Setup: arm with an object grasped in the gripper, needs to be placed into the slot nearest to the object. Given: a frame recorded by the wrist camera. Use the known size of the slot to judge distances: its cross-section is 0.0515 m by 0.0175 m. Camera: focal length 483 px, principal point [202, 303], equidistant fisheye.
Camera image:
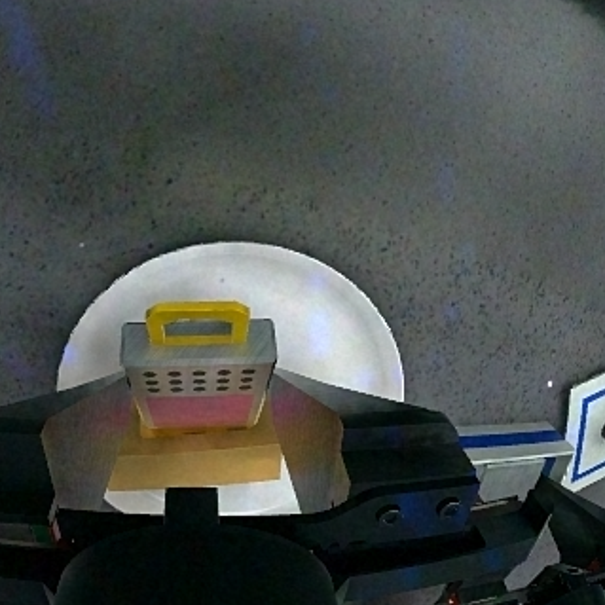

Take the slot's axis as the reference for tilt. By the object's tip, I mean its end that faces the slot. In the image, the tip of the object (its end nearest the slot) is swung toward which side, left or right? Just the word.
left
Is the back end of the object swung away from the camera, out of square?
No
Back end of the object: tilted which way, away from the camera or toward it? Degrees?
Toward the camera, 9°
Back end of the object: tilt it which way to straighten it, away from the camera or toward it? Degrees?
Away from the camera, 9°
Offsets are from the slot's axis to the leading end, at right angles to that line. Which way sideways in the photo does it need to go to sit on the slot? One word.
left
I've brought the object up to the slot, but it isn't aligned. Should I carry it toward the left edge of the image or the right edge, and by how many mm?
The left edge, 3 mm
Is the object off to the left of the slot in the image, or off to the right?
It's off to the right.
